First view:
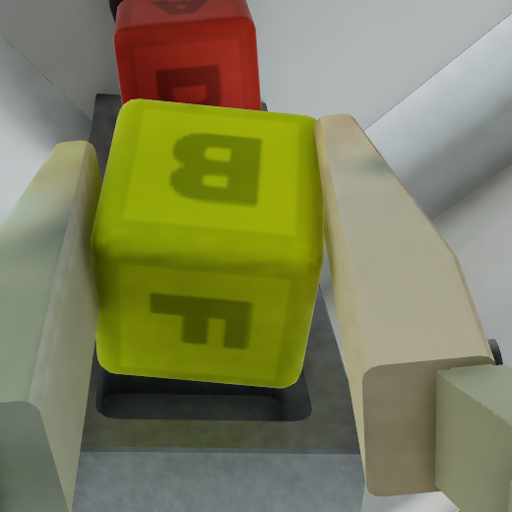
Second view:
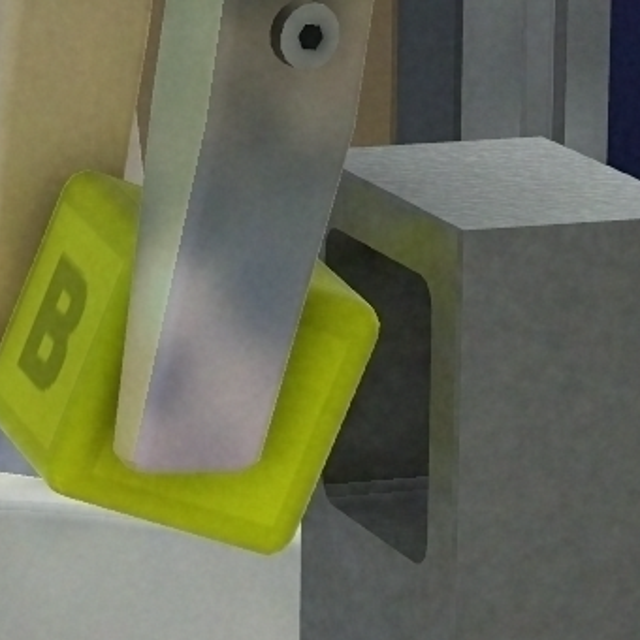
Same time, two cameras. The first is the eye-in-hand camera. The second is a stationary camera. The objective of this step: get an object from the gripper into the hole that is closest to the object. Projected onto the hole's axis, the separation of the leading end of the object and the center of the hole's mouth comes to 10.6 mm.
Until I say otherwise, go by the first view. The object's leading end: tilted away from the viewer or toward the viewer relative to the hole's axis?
away
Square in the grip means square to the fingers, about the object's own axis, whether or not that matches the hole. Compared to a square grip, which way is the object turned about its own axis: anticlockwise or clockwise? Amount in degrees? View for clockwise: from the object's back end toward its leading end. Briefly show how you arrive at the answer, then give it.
Across its leading end, its midline runs from [113, 301] to [297, 318]
Square in the fingers, that would run from [112, 309] to [296, 310]
So it's rolled about 6° clockwise
Answer: 6 deg clockwise
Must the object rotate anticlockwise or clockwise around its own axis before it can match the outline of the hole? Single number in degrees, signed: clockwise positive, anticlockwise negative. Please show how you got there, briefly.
Across its leading end, its midline runs from [113, 301] to [297, 318]
Matched to the hole, that would run from [112, 309] to [296, 310]
So it's rolled about 6° clockwise
Answer: -6
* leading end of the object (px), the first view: [205, 310]
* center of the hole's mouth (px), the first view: [201, 359]
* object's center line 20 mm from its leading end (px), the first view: [211, 233]
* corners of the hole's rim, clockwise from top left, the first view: [104, 306], [289, 311], [315, 421], [94, 418]
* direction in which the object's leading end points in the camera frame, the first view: [-0.09, 0.67, 0.74]
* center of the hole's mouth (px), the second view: [375, 393]
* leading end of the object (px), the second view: [296, 398]
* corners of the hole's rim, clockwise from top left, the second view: [325, 222], [432, 280], [426, 571], [321, 497]
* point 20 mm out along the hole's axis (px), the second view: [226, 404]
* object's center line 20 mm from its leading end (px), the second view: [157, 355]
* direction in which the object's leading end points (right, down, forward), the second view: [0.87, 0.27, 0.42]
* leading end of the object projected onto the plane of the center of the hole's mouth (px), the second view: [374, 392]
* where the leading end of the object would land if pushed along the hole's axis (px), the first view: [202, 360]
